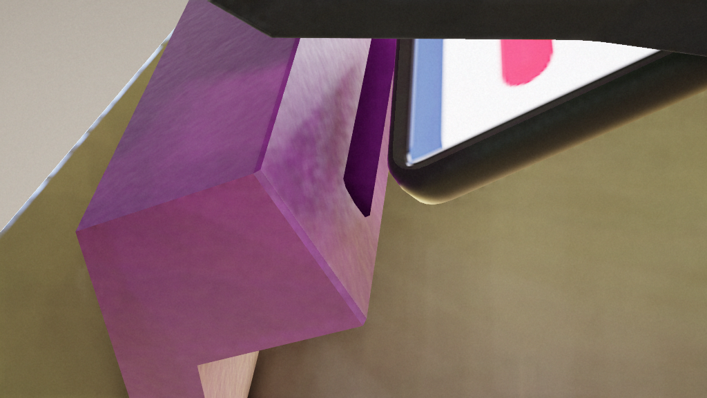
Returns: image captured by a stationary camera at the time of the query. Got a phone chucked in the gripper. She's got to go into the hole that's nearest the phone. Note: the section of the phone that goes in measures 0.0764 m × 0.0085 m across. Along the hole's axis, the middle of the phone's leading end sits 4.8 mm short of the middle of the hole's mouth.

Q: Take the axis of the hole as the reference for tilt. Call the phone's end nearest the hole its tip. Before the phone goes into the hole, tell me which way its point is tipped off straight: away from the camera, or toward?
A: Away
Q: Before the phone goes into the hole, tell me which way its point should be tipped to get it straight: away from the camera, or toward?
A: Toward
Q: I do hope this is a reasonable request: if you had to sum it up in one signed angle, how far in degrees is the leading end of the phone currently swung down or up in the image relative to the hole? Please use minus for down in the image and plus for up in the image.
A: -8°
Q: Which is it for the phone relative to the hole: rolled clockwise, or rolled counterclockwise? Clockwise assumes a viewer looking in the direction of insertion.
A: Counterclockwise
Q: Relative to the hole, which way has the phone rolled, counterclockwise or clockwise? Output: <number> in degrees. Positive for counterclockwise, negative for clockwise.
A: +6
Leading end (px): (402, 62)
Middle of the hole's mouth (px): (379, 70)
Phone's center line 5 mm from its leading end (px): (424, 50)
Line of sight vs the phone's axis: 67 degrees
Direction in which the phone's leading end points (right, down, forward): [-0.79, 0.36, 0.49]
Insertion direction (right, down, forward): [-0.88, 0.26, 0.39]
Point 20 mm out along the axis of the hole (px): (476, 36)
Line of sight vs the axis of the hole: 71 degrees
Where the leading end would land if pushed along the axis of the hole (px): (380, 70)
